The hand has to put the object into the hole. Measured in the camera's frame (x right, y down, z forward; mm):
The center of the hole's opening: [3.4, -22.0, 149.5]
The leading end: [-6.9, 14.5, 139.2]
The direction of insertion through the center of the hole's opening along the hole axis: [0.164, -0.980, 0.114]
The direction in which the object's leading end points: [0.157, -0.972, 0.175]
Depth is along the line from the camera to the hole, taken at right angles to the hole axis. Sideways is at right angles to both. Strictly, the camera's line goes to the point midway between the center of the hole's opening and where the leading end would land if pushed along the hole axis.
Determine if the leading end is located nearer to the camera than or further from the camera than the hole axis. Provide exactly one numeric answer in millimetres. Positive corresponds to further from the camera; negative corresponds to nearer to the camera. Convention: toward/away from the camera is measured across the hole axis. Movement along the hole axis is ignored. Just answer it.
-5.9

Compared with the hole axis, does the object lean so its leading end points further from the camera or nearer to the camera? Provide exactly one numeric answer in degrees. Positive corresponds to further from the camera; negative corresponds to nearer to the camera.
+3.5

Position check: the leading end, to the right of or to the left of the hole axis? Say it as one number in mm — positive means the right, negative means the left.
-4.2
